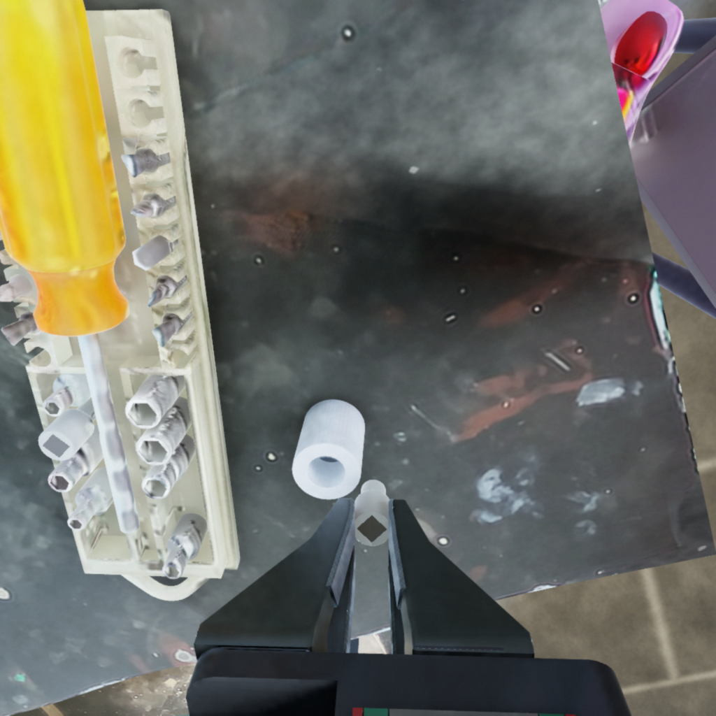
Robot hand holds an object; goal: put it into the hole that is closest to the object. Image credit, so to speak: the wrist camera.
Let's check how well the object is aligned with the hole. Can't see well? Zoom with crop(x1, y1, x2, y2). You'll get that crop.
crop(240, 410, 470, 640)
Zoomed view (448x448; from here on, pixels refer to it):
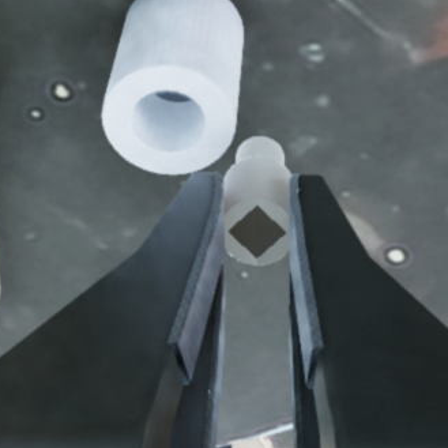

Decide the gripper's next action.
Swing the object's rear end 12° to the far side, pivoting on its leading end. Shift the object 16.7 mm left and 2.5 mm to the near side. Then guide it straight in.
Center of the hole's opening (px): x=168, y=121
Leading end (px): x=260, y=157
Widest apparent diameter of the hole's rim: 75 px
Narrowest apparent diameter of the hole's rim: 61 px
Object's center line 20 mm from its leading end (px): x=257, y=215
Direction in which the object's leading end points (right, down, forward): [0.05, -0.23, 0.97]
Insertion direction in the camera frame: [0.06, -0.43, 0.90]
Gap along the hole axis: 3.7 mm
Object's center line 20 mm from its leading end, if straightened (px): x=256, y=237
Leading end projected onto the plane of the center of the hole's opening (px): x=260, y=143
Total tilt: 12°
